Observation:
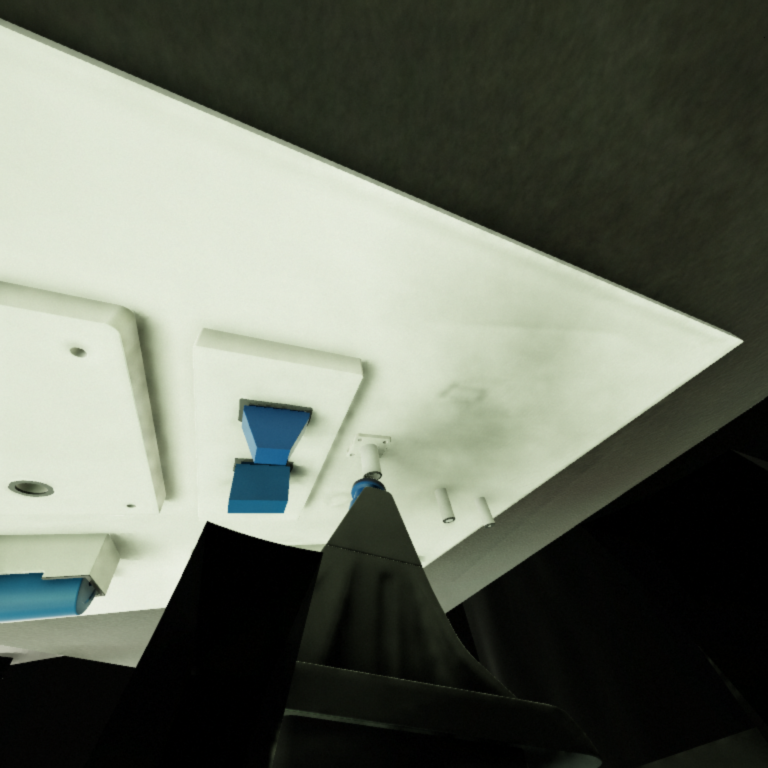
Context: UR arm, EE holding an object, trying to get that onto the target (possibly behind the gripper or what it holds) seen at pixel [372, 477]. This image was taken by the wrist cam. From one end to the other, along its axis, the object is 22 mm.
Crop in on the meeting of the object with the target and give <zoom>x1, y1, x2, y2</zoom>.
<zoom>320, 420, 420, 520</zoom>
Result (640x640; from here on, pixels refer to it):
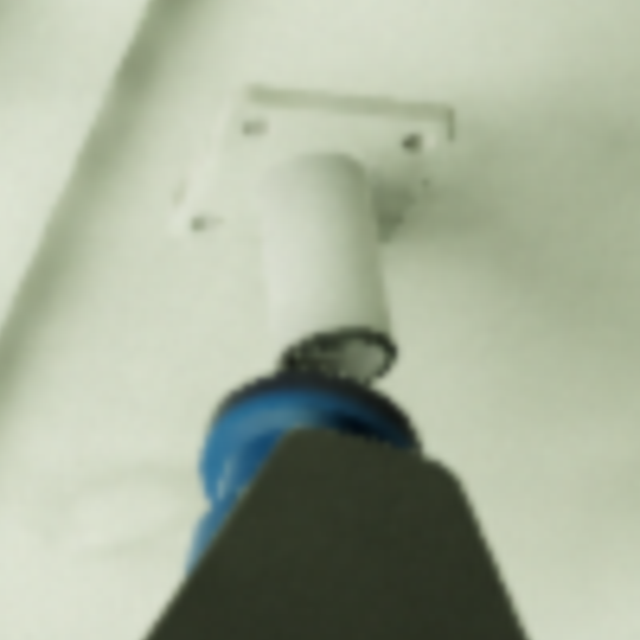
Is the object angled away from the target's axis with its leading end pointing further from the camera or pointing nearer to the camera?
further
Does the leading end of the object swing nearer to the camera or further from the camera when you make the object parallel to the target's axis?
nearer
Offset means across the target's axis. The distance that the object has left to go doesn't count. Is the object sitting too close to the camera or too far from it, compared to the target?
Too close
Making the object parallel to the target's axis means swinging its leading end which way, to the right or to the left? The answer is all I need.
left
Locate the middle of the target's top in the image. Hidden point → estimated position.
(337, 366)
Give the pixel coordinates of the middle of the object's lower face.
(314, 445)
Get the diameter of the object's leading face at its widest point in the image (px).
219
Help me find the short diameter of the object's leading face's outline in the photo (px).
156
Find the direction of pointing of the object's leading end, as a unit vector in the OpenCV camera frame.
[0.08, -0.46, 0.88]
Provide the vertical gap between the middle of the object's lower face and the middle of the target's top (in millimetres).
7
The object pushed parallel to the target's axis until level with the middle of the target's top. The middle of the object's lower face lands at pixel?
(302, 352)
